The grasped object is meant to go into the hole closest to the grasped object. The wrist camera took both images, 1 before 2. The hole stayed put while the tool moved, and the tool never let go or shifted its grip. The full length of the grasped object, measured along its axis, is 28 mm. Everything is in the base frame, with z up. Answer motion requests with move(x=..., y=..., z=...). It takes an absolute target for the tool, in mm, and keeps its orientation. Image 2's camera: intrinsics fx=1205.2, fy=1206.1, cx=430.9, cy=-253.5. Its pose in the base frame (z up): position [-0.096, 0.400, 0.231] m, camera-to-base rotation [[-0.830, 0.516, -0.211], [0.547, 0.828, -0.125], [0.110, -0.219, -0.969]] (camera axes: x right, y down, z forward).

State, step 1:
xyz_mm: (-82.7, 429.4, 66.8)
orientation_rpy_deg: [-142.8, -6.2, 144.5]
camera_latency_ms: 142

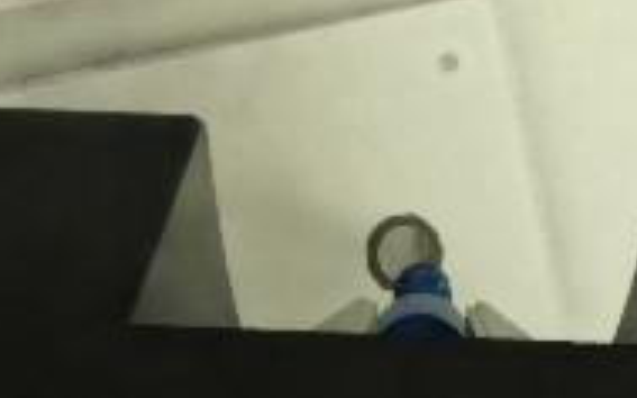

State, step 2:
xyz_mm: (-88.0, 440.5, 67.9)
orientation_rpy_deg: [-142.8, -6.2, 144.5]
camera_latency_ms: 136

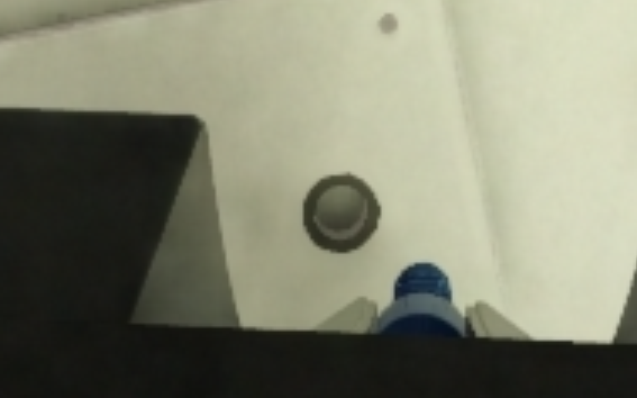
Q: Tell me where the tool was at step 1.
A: (-82.7, 429.4, 66.8)

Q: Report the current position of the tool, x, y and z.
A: (-88.0, 440.5, 67.9)

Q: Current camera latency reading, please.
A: 136 ms
